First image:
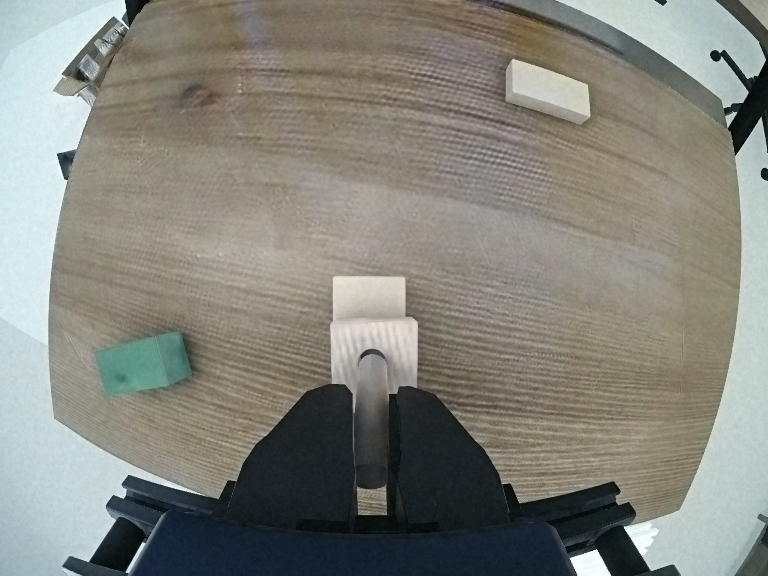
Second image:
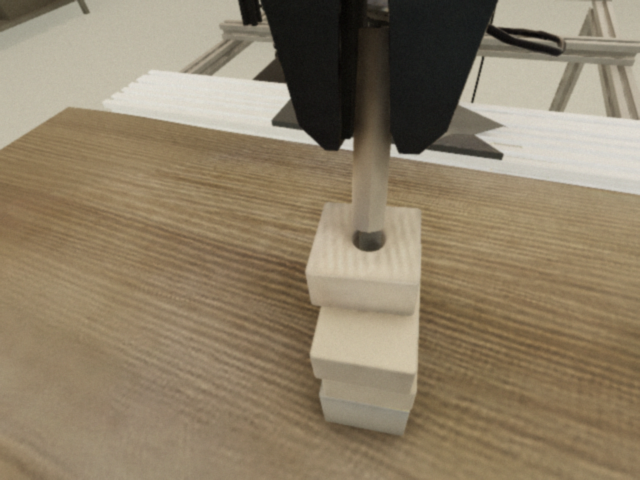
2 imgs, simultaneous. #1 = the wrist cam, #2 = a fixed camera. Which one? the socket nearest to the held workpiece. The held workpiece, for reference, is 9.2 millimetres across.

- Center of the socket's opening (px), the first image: (372, 362)
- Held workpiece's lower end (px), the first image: (372, 365)
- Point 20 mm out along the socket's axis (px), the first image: (370, 377)
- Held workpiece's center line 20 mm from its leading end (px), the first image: (371, 402)
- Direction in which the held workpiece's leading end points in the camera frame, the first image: [-0.01, -0.31, 0.95]
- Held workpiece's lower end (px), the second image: (367, 225)
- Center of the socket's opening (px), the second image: (368, 237)
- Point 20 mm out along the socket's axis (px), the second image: (369, 183)
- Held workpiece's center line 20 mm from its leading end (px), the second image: (371, 154)
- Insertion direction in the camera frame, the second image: [0.08, 0.67, 0.74]
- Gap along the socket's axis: 5.4 mm
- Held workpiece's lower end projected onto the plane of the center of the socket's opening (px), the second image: (367, 238)
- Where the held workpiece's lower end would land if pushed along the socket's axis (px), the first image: (373, 362)
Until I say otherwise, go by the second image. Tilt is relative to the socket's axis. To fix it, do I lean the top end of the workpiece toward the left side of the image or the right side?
Left side
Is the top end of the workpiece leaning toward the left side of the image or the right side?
Right side
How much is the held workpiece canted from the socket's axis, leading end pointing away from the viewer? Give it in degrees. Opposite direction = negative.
-18
